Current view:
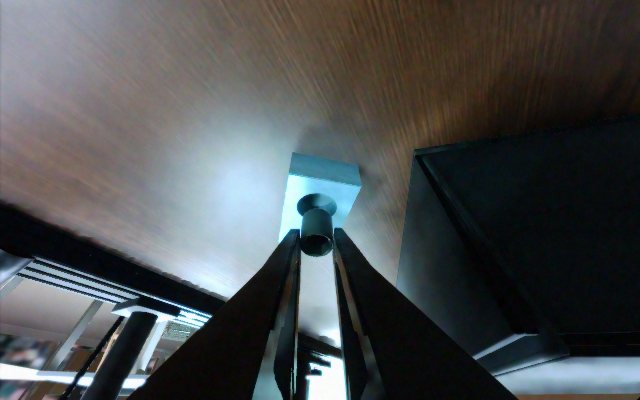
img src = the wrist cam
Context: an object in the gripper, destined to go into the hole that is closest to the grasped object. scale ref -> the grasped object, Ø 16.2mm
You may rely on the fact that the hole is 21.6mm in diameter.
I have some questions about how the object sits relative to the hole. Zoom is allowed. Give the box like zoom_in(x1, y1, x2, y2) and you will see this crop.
zoom_in(270, 150, 380, 260)
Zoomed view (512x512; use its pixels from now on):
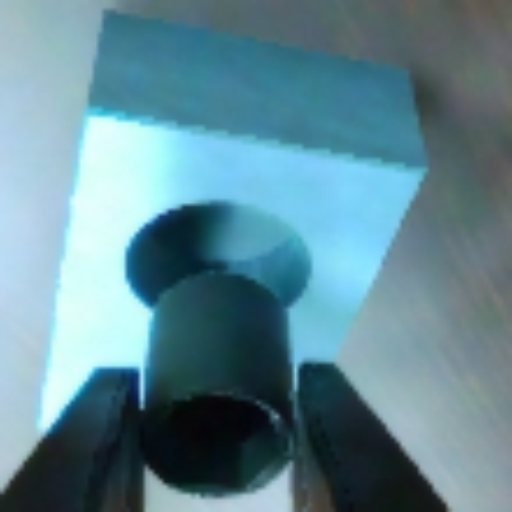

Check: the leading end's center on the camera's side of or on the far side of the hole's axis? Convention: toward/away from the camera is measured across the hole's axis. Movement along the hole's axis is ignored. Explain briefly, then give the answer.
Leading end at (220, 326), hole at (218, 270)
Gap along the axis ≈ 4.2 mm
Pushed straight in, it lands at (220, 298)
Its miss has a component of 28.8 px away from the camera
Scale that way ≈ 5.74 px/mm
Offset = 28.8 / 5.74 = 5.0 mm
Answer: Far side

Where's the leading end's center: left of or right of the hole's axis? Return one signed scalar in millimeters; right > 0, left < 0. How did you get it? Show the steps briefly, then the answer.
Leading end at (220, 326), hole at (218, 270)
Gap along the axis ≈ 4.2 mm
Pushed straight in, it lands at (220, 298)
Its miss has a component of 3.5 px right
Scale that way ≈ 8.57 px/mm
Offset = 3.5 / 8.57 = 0.4 mm
Answer: 0.4

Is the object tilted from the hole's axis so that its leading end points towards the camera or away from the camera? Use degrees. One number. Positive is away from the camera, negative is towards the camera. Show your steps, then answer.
If it were straight, the object would be seen about 51° from end-on
It's seen about 38° from end-on
Its rear end leans 51 - 38 = 13° towards the camera, so its leading end points away from the camera
Answer: 13

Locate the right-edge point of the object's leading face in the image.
(289, 328)

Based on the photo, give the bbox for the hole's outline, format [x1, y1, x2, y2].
[124, 201, 311, 329]

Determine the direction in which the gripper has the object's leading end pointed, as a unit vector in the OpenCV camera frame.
[0.00, -0.54, 0.84]
